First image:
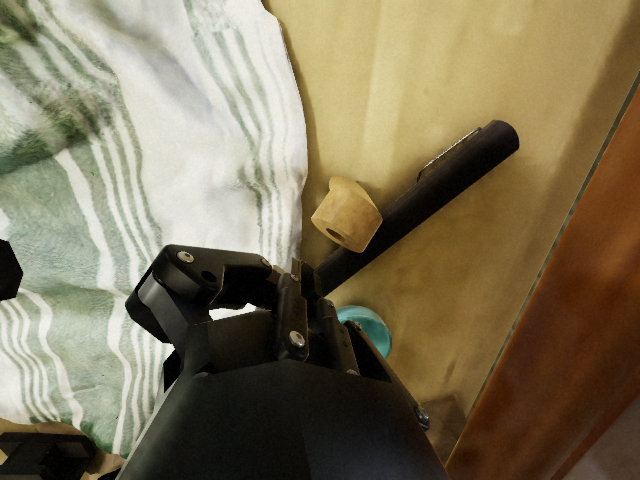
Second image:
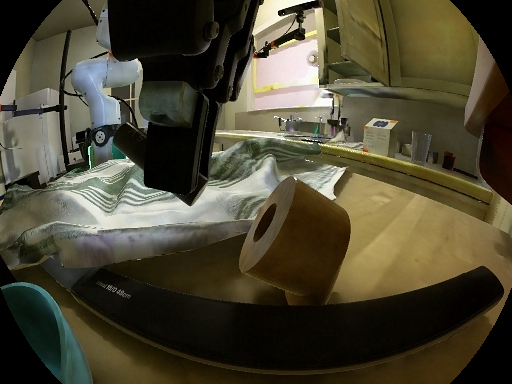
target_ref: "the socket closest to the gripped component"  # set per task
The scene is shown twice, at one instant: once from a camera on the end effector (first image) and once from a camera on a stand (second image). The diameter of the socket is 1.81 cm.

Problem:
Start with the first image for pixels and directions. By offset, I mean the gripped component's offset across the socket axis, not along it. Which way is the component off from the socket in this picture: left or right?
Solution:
left
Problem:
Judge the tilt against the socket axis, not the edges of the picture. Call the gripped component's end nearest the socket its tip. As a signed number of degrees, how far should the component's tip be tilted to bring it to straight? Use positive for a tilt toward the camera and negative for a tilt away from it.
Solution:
+6°
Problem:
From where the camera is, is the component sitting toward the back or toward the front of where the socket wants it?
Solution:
back
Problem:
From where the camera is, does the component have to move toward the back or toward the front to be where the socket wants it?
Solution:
front
